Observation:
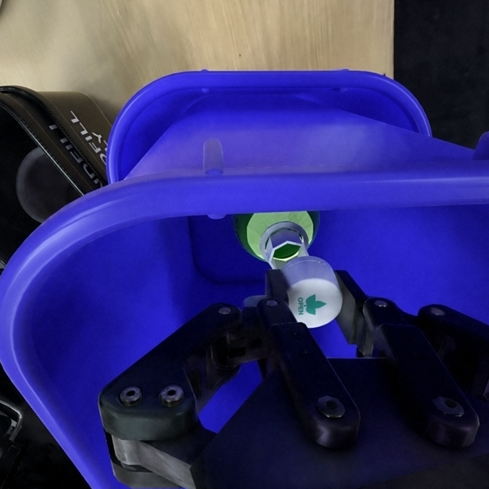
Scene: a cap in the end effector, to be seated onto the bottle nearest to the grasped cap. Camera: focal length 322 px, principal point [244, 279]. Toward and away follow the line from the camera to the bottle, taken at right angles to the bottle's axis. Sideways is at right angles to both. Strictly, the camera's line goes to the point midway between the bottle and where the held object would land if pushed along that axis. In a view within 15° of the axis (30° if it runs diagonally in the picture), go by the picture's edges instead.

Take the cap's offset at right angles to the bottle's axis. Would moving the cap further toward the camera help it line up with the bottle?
No

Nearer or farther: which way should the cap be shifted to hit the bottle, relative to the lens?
Farther

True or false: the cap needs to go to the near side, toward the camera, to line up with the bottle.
False

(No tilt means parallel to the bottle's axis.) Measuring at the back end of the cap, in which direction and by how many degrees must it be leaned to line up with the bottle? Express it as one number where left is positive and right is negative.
-3°

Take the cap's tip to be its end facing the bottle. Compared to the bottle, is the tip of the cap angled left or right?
Right.

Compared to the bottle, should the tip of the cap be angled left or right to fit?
Left.

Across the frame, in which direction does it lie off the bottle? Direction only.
right

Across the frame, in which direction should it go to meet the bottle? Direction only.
left

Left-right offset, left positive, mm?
-5 mm
